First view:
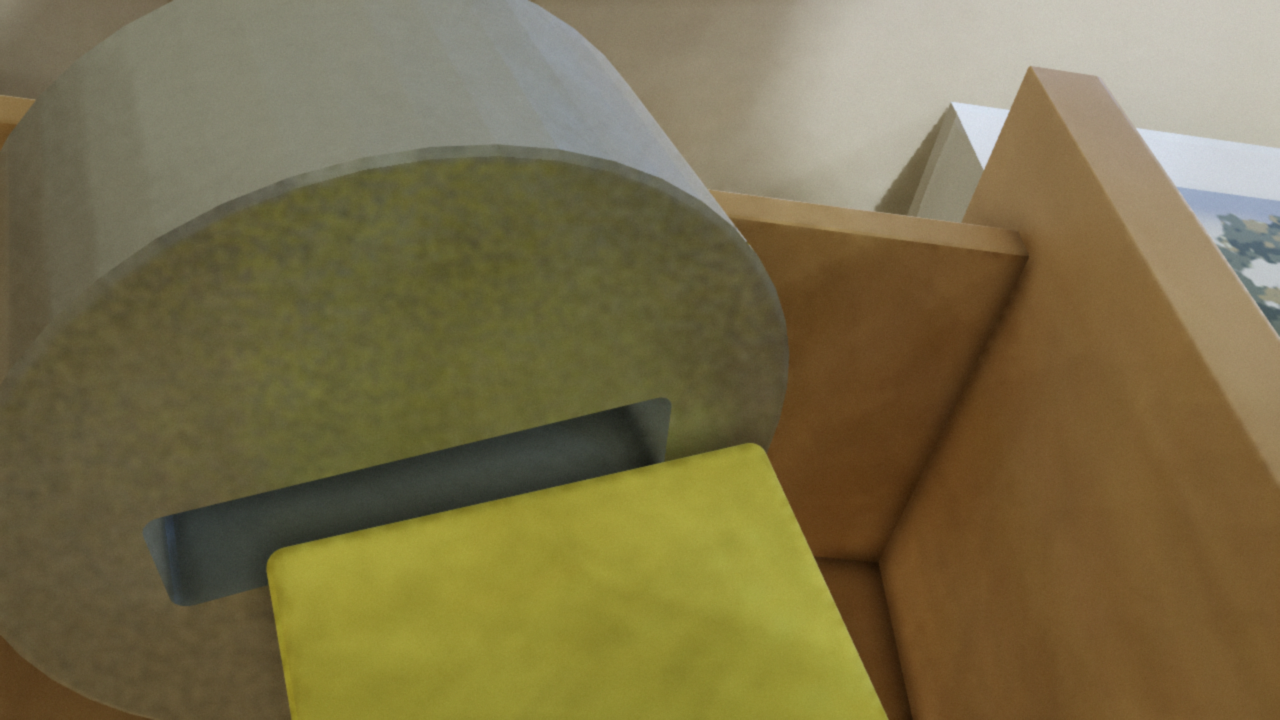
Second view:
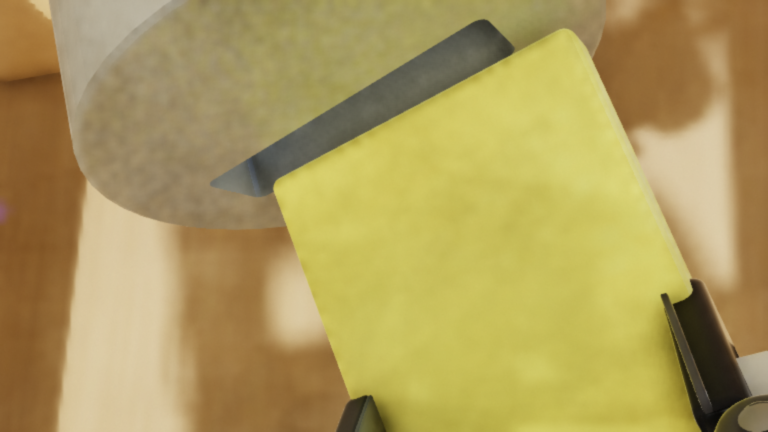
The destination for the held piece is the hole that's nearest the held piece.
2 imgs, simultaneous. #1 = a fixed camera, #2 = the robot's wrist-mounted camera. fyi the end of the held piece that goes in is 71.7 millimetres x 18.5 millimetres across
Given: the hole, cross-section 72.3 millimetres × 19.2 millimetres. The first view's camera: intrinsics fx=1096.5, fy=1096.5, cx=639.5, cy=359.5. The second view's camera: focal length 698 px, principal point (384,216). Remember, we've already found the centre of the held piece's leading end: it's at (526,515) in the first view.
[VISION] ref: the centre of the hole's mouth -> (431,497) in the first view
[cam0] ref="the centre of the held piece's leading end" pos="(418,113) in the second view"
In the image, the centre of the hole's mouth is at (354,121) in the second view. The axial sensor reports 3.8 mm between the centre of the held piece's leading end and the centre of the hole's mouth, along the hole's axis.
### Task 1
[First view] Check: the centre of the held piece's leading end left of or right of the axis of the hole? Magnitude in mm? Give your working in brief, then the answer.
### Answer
Leading end at (526,515), hole at (431,497)
Gap along the axis ≈ 3.8 mm
Pushed straight in, it lands at (518,496)
Its miss has a component of 82.0 px right
Scale that way ≈ 7.11 px/mm
Offset = 82.0 / 7.11 = 11.5 mm
So: 11.5 mm right

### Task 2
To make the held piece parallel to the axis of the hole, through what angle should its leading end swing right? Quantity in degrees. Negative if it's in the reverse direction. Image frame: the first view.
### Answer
-4

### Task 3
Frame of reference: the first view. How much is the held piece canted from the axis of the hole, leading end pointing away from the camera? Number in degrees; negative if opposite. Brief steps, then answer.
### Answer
If it were straight, the held piece would be seen about 54° from end-on
It's seen about 65° from end-on
Its back end leans 65 - 54 = 11° farther from the camera, so its leading end points closer to the camera
So: -11

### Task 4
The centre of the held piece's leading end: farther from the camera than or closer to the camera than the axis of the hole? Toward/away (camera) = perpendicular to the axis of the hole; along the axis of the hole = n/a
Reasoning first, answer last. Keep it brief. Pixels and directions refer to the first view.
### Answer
The first view: leading end at (526,515), hole at (431,497)
The second view: leading end at (418,113), hole at (354,121)
Let g be the gap along the axis, d the offset away from the first view's camera, and s the offset to the right in the first view
s ≈ 11.5 mm
In the first view it looks 7.0 mm out along the axis: 0.78 g + 0.63 d - 0.03 s = 7.0
In the second view it looks 13.4 mm across the axis (right is positive): 0.6 d + 0.8 s = 13.4
Solving: g = 3.8 mm, d = 7.0 mm
So: Farther

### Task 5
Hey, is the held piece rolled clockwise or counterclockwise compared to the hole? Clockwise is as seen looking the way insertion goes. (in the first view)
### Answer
Clockwise

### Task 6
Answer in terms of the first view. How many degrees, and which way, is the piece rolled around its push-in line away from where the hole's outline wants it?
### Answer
2° clockwise.
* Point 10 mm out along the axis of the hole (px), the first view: (450,553)
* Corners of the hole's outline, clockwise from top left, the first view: (138,522), (673,391), (662,477), (173,610)
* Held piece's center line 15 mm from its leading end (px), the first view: (556,610)
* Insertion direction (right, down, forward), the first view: [-0.38, -0.66, 0.65]
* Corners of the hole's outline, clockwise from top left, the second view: (205,184), (482,14), (518,50), (260,199)
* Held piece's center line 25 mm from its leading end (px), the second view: (463,221)
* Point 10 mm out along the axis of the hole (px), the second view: (367,161)
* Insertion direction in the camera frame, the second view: [-0.29, -0.90, 0.33]
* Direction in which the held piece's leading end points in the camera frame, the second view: [-0.37, -0.92, 0.13]
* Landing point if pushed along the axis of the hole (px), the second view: (413,98)

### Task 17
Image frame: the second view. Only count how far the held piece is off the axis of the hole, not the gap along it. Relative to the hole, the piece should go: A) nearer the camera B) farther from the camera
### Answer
B

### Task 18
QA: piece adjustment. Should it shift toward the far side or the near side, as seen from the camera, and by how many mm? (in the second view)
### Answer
Far side, 0.7 mm
